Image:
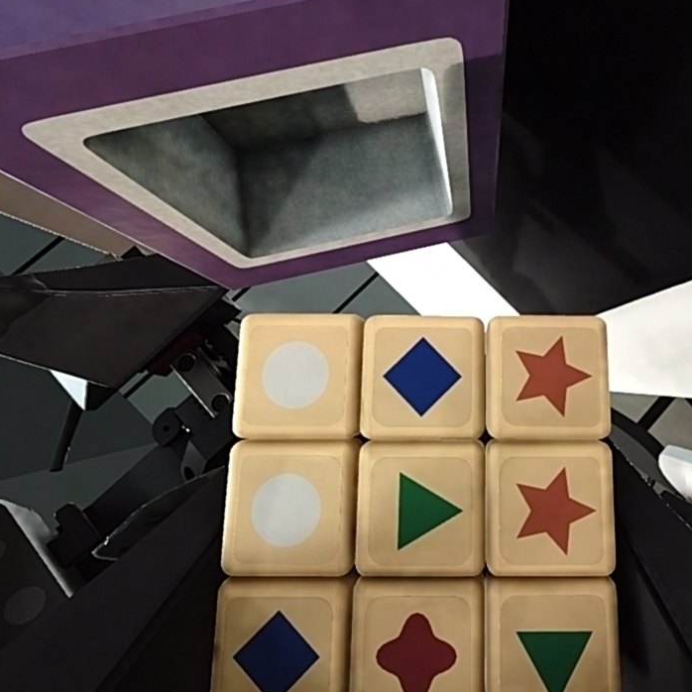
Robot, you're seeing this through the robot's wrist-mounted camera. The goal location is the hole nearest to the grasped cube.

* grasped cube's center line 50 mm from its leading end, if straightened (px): (492, 582)
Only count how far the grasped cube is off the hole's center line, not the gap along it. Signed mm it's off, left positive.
-19.4 mm
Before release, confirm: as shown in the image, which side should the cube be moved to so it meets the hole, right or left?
Left
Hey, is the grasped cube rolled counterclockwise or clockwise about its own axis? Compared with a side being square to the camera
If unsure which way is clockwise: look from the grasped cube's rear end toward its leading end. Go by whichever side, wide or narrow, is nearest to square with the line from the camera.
counterclockwise
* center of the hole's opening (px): (317, 187)
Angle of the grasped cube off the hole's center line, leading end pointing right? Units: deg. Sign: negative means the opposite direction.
12
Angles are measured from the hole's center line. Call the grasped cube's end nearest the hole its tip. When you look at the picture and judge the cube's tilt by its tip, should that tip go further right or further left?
The tip should go further left.
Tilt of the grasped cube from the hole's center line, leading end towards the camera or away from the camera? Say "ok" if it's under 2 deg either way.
towards
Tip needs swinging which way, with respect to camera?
Away from the camera.
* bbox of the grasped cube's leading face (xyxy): [239, 310, 607, 343]
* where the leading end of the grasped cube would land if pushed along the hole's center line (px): (402, 175)
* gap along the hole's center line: 0.0378 m
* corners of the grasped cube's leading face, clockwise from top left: (239, 310), (607, 310), (547, 343), (340, 343)
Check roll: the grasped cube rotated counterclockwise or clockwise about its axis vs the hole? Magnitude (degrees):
clockwise, 1 deg
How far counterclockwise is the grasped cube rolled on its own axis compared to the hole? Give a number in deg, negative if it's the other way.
-1
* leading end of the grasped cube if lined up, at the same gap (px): (345, 350)
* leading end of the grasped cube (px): (437, 331)
